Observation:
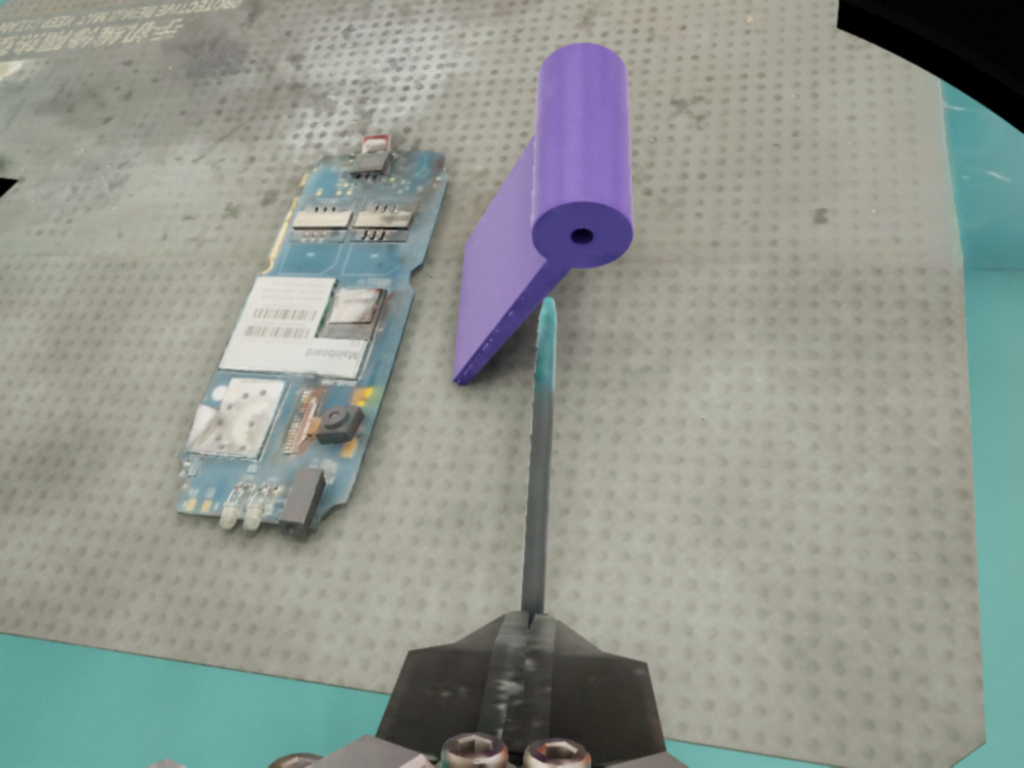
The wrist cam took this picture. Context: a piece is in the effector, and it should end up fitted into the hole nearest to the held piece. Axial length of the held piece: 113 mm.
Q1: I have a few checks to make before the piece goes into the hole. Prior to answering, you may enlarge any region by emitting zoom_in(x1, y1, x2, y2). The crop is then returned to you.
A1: zoom_in(480, 210, 730, 460)
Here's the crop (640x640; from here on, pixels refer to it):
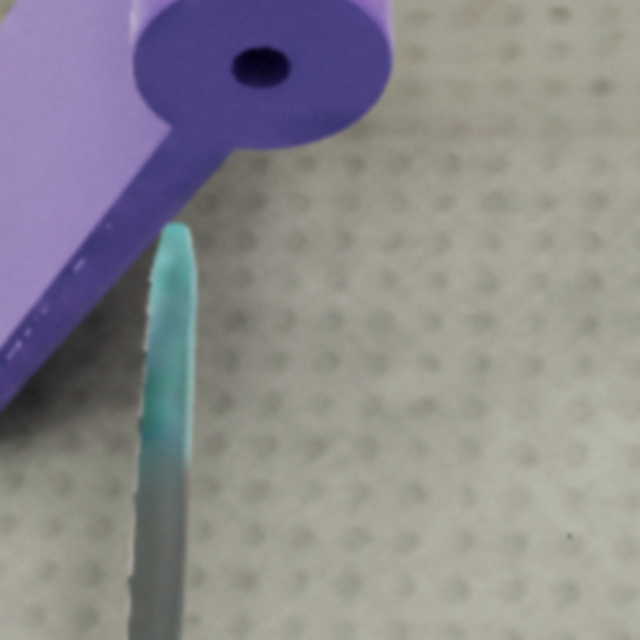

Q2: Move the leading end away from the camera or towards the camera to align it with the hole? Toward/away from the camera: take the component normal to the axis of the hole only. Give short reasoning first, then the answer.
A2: Leading end at (176, 230), hole at (261, 68)
Gap along the axis ≈ 11.1 mm
Pushed straight in, it lands at (179, 114)
Its miss has a component of 47.1 px away from the camera
Scale that way ≈ 8.74 px/mm
Offset = 47.1 / 8.74 = 5.4 mm
Answer: towards

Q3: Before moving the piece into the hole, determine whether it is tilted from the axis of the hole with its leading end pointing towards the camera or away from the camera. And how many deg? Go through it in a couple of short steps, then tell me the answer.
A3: If it were straight, the piece would be seen about 53° from end-on
It's seen about 54° from end-on
Its rear end leans 54 - 53 = 1° away from the camera, so its leading end points towards the camera
Answer: towards, 1°

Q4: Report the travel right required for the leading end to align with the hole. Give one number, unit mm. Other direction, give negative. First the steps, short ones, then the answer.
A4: Leading end at (176, 230), hole at (261, 68)
Gap along the axis ≈ 11.1 mm
Pushed straight in, it lands at (179, 114)
Its miss has a component of 81.1 px left
Scale that way ≈ 13.34 px/mm
Offset = 81.1 / 13.34 = 6.1 mm
Answer: +6.1

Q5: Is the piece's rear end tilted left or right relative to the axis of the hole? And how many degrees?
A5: left, 1°

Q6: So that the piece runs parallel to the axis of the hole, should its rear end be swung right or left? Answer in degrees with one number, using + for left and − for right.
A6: -1
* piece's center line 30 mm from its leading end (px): (156, 592)
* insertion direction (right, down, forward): [0.04, -0.85, 0.53]
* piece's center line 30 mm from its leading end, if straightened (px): (166, 589)
